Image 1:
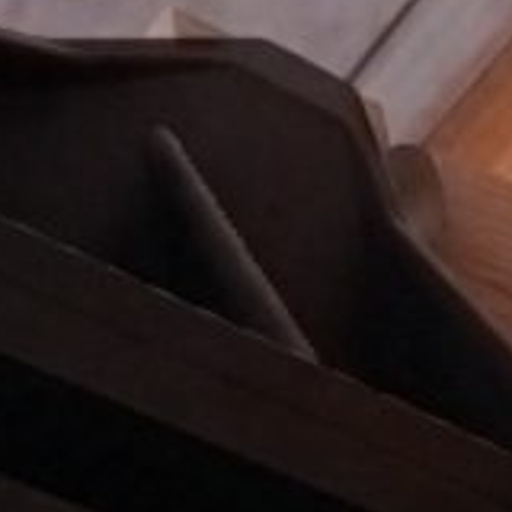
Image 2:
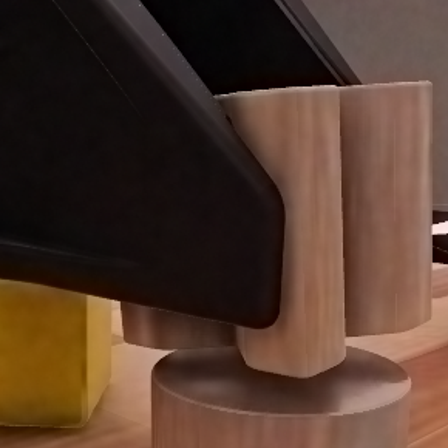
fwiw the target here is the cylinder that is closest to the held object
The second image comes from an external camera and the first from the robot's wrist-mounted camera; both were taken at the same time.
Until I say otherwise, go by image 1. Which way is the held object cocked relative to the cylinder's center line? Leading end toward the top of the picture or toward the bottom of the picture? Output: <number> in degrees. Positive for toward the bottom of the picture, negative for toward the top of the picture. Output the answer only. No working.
1
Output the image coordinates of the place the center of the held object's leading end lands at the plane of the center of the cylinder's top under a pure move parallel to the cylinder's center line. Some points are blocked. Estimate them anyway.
(364, 274)
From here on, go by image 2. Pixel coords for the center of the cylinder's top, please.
(279, 369)
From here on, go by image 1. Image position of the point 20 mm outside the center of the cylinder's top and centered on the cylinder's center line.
(190, 203)
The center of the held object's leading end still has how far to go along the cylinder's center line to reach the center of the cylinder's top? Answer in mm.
4.2 mm
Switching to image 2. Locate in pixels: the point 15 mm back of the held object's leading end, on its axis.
(271, 192)
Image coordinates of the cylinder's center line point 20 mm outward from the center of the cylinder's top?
(285, 185)
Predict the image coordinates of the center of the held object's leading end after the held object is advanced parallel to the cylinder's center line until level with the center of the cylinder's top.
(276, 368)
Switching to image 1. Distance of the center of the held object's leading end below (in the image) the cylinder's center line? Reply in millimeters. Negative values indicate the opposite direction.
0.4
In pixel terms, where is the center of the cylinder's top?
(365, 270)
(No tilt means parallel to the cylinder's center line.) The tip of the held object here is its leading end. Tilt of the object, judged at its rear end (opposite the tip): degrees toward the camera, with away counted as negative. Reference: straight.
4°
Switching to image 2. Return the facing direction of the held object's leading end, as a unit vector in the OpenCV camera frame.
[0.07, 0.96, 0.25]
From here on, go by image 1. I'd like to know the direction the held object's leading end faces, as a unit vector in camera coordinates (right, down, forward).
[0.79, 0.32, 0.52]
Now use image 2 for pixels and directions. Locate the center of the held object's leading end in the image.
(278, 331)
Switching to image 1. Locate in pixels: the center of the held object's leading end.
(329, 261)
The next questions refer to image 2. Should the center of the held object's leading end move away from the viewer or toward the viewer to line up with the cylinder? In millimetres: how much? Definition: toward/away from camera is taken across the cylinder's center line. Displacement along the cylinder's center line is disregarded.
0.4 mm toward
